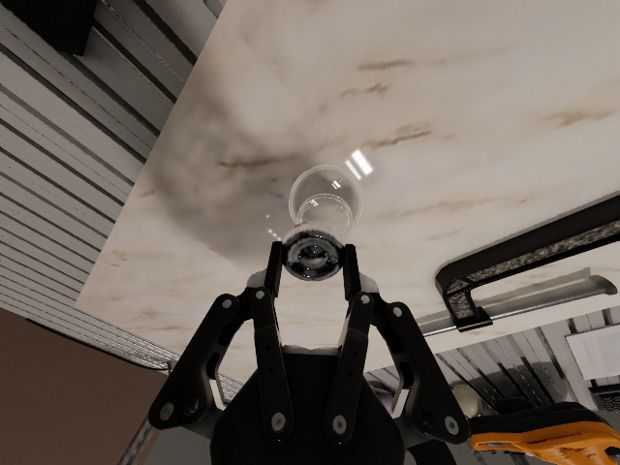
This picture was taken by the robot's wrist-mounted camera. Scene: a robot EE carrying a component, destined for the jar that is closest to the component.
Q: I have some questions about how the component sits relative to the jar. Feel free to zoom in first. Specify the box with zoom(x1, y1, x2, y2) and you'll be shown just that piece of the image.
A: zoom(250, 150, 400, 300)
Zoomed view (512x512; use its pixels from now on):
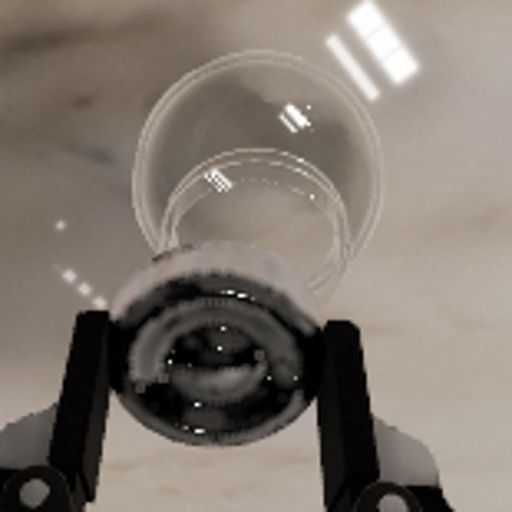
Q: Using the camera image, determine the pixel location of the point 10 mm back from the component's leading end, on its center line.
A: (215, 359)
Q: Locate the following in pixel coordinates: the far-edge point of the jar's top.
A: (246, 337)
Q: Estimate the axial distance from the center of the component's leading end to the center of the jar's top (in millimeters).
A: 11
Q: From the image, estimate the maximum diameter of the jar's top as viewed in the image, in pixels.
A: 191
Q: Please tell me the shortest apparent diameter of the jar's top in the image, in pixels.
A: 162
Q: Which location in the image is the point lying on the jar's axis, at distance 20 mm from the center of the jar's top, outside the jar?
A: (251, 308)
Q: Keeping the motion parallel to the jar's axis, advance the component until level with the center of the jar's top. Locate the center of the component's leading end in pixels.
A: (218, 309)
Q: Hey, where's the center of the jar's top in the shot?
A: (253, 261)
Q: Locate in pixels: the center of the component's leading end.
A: (215, 334)
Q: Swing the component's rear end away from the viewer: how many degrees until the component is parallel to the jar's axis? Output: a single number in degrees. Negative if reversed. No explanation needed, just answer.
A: 2
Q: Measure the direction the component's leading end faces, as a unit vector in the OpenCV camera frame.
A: [0.01, -0.51, 0.86]
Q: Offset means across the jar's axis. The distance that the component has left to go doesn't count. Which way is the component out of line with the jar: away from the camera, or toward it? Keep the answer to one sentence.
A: It is out of line away from the camera.
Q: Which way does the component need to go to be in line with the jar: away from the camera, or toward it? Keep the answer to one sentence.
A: It needs to go toward the camera.
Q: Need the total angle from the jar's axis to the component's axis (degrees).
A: 5
